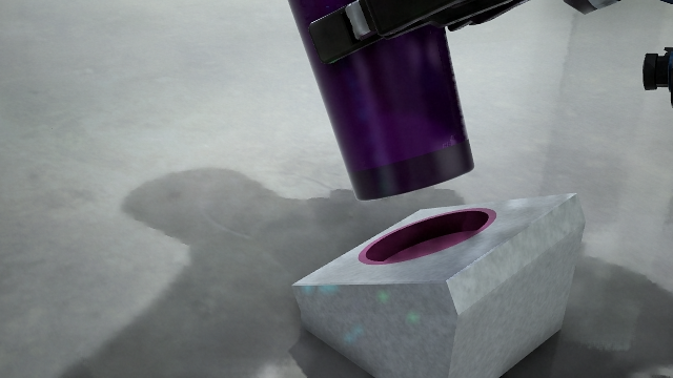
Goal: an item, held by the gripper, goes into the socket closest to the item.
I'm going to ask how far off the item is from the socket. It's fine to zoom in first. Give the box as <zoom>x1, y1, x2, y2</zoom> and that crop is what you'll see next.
<zoom>300, 0, 630, 330</zoom>
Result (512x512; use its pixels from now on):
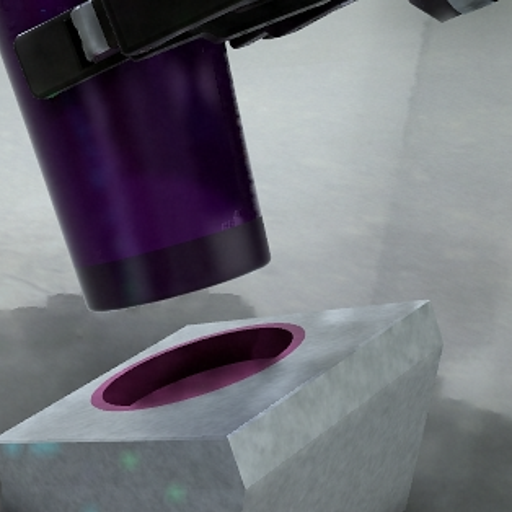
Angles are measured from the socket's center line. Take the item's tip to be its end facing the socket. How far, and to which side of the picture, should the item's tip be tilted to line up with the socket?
3° to the right
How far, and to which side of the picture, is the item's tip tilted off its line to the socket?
3° to the left
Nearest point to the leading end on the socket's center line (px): (171, 290)
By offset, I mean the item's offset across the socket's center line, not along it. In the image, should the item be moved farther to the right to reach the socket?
No
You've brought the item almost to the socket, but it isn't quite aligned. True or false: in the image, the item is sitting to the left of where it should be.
False
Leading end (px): (179, 287)
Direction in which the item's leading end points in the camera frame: [0.27, 0.96, 0.07]
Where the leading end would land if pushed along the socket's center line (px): (204, 361)
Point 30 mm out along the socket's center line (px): (169, 286)
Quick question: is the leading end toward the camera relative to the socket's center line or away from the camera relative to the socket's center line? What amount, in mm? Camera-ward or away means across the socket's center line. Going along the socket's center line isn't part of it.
Hard to tell from this view: somewhere between 6.0 mm toward and 5.0 mm away. A closer look or another angle would help.
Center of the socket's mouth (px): (196, 365)
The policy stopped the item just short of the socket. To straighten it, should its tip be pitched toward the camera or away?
Its tip should be pitched away from the camera.
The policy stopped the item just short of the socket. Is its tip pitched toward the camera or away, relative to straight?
Its tip is pitched toward the camera.
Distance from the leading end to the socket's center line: 3.3 mm
